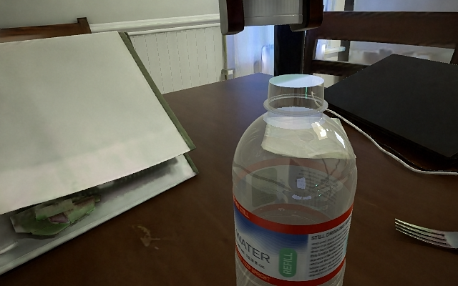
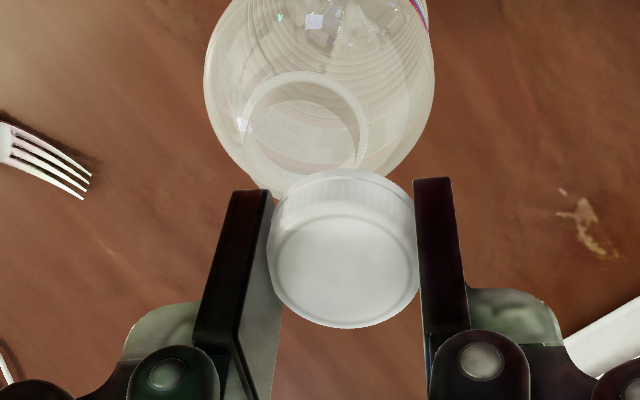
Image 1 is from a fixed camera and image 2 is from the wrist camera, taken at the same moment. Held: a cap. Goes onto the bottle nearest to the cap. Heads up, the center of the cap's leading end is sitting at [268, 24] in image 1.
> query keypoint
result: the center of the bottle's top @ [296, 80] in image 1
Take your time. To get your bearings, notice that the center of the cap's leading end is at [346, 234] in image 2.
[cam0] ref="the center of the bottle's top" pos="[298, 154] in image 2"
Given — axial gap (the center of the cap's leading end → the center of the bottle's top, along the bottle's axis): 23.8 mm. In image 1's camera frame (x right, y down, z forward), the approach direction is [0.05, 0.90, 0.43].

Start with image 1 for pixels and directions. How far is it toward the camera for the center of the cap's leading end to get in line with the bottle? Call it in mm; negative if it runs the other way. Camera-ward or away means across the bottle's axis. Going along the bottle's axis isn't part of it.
2.9
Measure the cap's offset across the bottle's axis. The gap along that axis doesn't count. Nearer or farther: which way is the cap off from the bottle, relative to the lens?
Farther
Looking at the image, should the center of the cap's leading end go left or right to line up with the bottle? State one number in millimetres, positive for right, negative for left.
12.7
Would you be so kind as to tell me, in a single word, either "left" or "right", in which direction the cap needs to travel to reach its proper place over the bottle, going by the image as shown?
right
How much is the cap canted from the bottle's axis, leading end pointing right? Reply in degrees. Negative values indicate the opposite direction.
1
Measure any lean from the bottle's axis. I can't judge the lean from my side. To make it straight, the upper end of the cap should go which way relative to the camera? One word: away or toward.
toward
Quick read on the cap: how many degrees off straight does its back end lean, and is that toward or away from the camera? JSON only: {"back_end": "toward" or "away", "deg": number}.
{"back_end": "away", "deg": 4}
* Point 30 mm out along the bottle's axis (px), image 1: [299, 8]
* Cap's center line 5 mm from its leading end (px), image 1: [268, 12]
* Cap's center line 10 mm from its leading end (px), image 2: [343, 266]
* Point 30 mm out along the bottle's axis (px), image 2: [278, 222]
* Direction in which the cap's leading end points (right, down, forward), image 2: [0.09, -0.53, 0.84]
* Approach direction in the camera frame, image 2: [0.09, -0.47, 0.88]
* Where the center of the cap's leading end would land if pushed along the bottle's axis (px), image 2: [353, 178]
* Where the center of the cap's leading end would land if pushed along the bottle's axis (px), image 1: [268, 78]
